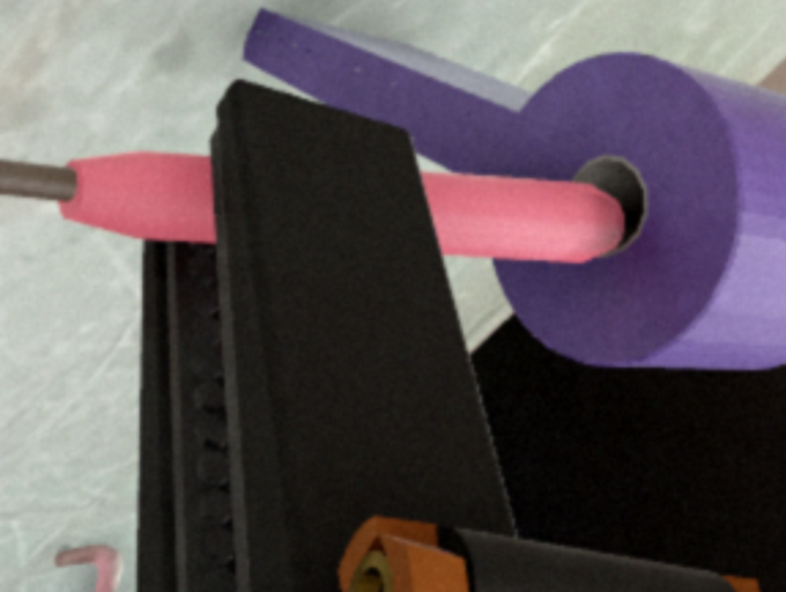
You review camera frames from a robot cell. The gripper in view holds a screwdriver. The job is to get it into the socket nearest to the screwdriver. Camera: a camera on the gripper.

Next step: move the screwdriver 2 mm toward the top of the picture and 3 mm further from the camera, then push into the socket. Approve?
No. Tilt the screwdriver's back end 2° toward the top of the picture and 10° nearer to the camera, pivoting on its leading end. Then make that move, and slide it straight in.
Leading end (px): (606, 224)
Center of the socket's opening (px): (605, 205)
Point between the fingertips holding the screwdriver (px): (279, 198)
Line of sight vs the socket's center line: 36°
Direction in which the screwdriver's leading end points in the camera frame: [0.75, 0.14, 0.64]
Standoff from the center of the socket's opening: 3 mm
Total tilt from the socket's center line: 11°
